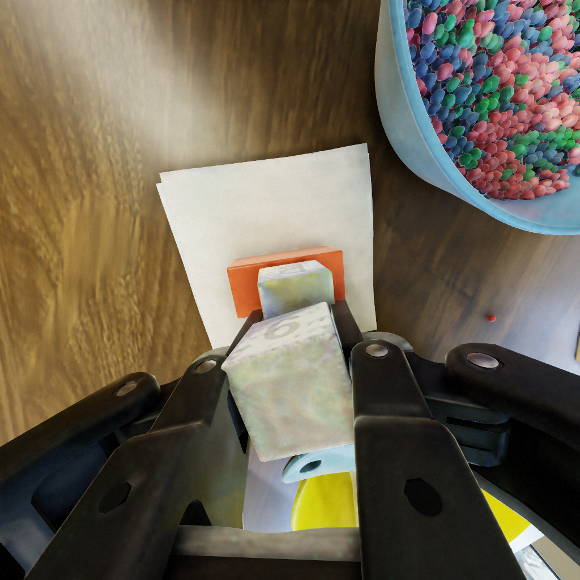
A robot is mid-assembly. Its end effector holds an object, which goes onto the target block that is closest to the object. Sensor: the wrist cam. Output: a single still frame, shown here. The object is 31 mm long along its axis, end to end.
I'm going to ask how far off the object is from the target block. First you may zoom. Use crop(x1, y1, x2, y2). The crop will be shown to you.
crop(160, 270, 430, 540)
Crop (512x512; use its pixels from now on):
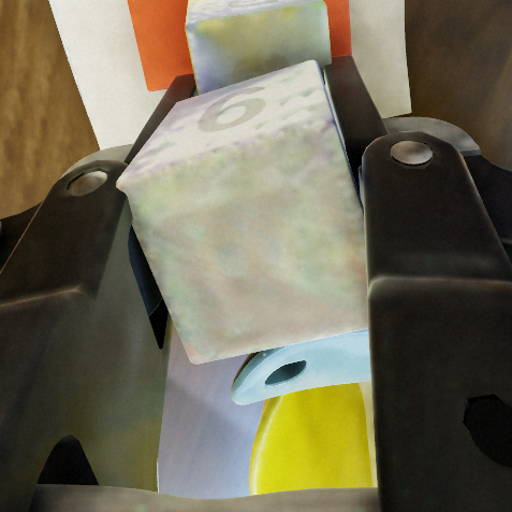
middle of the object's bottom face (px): (266,147)
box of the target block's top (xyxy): [183, 0, 338, 152]
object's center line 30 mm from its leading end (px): (257,253)
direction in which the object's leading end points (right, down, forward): [0.09, -0.20, 0.98]
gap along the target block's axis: 7.6 mm
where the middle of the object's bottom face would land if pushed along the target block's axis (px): (261,128)
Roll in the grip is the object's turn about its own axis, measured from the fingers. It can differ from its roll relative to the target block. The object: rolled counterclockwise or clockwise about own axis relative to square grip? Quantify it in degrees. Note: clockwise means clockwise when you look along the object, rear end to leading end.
counterclockwise, 10.1 degrees
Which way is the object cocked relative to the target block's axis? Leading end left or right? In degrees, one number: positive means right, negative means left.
9.7
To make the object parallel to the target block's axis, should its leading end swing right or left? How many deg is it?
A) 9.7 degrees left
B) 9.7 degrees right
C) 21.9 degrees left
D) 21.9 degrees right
A
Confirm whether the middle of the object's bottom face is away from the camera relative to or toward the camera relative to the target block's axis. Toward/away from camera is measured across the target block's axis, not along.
away
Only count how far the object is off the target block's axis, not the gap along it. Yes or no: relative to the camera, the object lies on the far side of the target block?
Yes
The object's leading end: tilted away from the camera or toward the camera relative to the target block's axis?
away
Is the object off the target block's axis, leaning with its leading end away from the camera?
yes
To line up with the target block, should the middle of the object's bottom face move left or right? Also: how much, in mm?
right, 4.6 mm
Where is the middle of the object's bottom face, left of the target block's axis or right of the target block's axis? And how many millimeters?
left, 4.6 mm
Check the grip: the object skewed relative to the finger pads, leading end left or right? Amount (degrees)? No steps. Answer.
left, 0.1 degrees
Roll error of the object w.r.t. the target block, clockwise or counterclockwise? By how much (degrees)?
counterclockwise, 10.6 degrees
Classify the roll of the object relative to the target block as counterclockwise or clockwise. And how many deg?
counterclockwise, 10.6 degrees
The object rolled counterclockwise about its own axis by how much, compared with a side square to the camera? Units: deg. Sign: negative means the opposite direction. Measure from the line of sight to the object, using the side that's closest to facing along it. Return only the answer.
23.2
